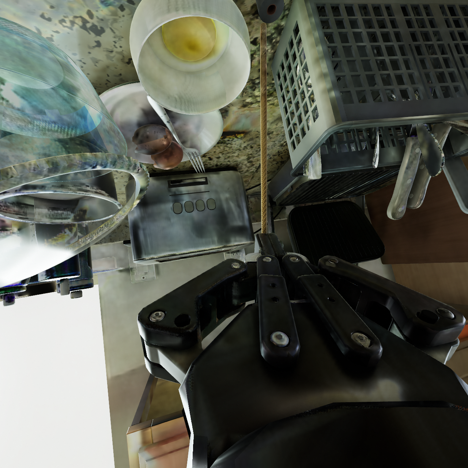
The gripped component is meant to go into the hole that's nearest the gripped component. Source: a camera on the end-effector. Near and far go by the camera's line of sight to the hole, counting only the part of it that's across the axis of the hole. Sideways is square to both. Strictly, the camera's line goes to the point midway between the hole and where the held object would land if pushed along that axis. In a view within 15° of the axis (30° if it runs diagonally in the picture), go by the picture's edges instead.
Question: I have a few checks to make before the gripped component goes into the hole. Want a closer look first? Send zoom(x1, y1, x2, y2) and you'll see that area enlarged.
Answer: zoom(200, 0, 300, 100)
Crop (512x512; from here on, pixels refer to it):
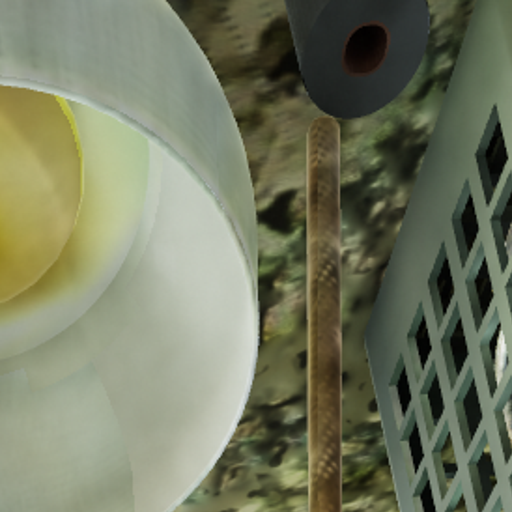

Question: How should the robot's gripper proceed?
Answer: Swing the gripped component's rear end 11° to the right, pivoting on its leading end. Move the gripped component 9 mm to the right. Then guide it straight in.

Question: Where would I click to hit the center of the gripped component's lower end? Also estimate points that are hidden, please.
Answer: (323, 128)

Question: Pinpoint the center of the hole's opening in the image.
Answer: (365, 49)

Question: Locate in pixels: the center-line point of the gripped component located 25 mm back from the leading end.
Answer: (324, 273)

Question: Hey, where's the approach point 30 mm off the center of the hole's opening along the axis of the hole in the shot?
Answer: (403, 207)

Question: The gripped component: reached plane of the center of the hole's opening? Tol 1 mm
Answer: no

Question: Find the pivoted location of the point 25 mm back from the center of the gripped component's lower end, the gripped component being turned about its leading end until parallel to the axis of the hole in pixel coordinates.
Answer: (353, 260)

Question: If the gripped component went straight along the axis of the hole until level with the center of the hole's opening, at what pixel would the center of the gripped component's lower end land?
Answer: (311, 77)
